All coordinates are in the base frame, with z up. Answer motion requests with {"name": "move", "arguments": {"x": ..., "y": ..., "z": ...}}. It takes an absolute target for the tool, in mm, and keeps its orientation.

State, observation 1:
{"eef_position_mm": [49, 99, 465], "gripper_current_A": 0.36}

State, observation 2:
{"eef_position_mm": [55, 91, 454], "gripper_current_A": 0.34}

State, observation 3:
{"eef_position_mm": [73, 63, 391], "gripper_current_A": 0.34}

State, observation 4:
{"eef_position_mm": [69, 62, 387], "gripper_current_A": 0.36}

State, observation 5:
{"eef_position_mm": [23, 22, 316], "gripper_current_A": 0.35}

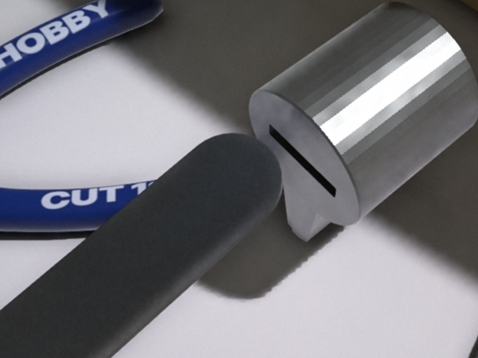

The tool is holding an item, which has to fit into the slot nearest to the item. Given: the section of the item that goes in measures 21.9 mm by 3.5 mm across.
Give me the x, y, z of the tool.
[23, 22, 316]
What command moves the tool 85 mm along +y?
{"name": "move", "arguments": {"x": 23, "y": 107, "z": 316}}
